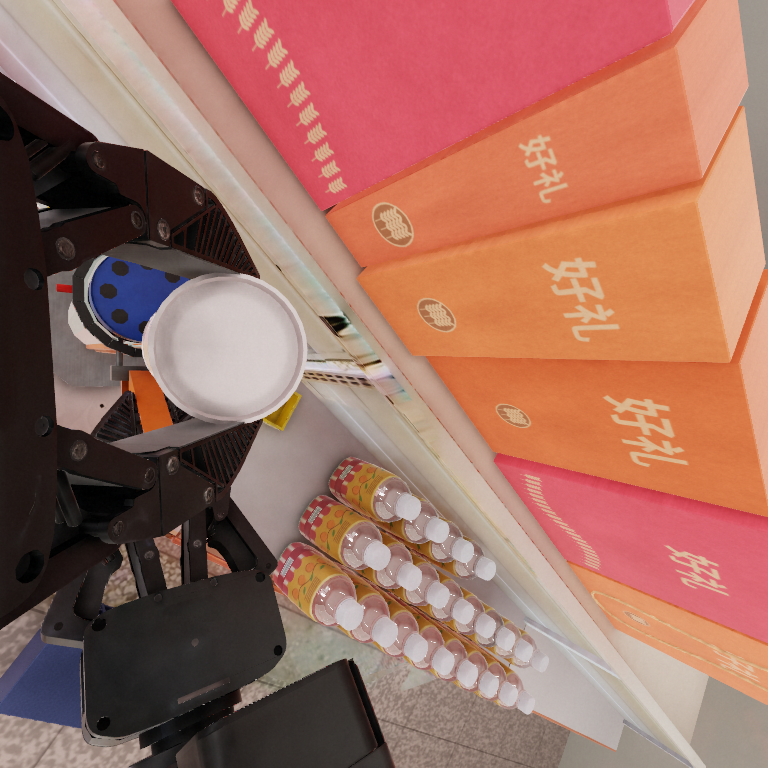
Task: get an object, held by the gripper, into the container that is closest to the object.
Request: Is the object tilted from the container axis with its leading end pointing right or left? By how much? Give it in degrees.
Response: right, 7°
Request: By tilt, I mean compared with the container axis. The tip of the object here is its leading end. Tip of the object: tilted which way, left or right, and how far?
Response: 7° to the right
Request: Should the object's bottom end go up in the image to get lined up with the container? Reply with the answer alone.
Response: yes
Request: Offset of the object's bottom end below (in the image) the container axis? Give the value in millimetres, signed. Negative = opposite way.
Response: 32.3
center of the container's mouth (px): (147, 296)
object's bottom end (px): (198, 347)
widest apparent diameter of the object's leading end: 108 px
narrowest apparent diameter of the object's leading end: 99 px
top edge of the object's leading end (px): (196, 297)
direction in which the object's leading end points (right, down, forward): [-0.51, -0.08, 0.85]
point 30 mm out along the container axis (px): (156, 291)
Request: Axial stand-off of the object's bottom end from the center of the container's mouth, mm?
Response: Unclear from nearly end-on: about 14 to 46 mm. A side view would settle it.
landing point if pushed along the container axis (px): (186, 347)
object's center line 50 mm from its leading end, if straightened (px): (223, 347)
